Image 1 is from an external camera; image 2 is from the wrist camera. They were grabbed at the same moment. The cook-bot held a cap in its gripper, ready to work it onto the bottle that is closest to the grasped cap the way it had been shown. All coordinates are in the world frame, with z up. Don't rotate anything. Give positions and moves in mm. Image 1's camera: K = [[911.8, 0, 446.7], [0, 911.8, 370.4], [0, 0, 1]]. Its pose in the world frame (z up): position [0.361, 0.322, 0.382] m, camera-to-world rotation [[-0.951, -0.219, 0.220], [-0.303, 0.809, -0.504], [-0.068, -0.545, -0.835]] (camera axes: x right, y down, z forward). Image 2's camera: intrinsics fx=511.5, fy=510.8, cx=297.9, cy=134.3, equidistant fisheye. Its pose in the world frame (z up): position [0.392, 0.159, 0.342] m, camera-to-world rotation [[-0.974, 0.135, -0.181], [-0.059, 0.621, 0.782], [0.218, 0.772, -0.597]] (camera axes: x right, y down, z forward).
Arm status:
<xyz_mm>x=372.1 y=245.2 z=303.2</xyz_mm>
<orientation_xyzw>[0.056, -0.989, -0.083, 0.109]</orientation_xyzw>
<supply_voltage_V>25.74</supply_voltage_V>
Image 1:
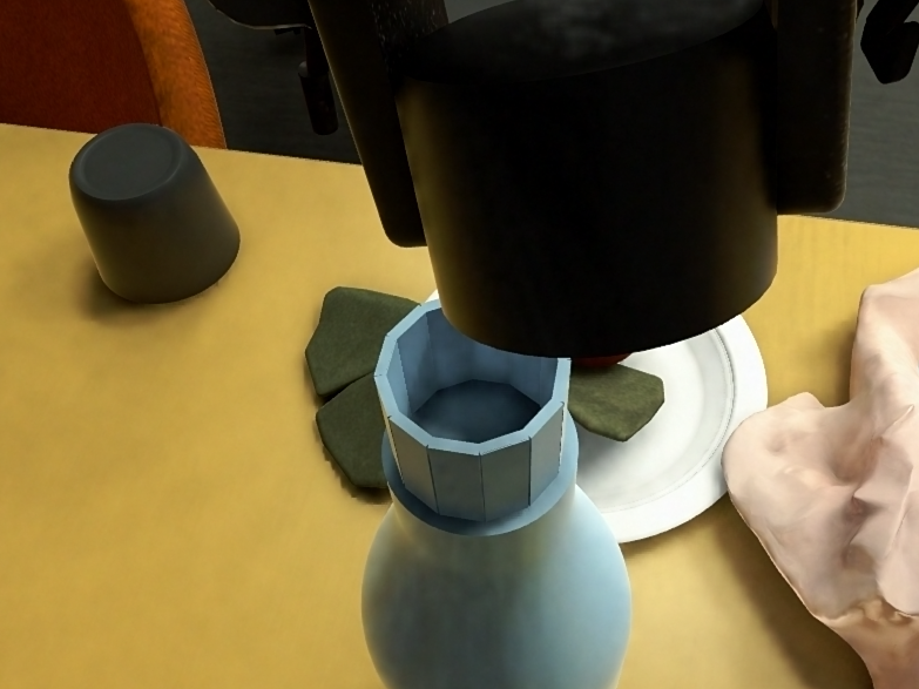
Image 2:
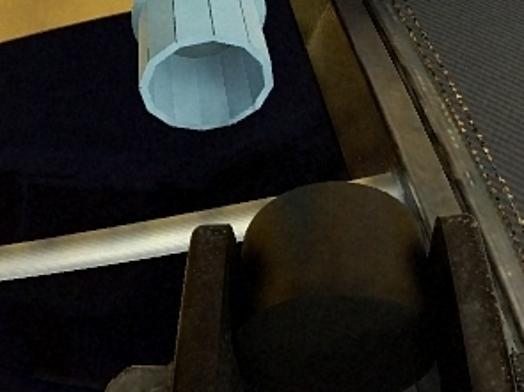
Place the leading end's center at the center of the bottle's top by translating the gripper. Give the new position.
x=392.4 y=235.6 z=261.0
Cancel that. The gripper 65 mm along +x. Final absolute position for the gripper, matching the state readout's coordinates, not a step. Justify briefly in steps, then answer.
Now at x=372.1 y=245.2 z=303.2
Move by x=65.0 y=0.0 z=0.0
x: 372.1 + 65.0 = 437.1
y: 245.2 + 0.0 = 245.2
z: 303.2 + 0.0 = 303.2
So: x=437.1 y=245.2 z=303.2
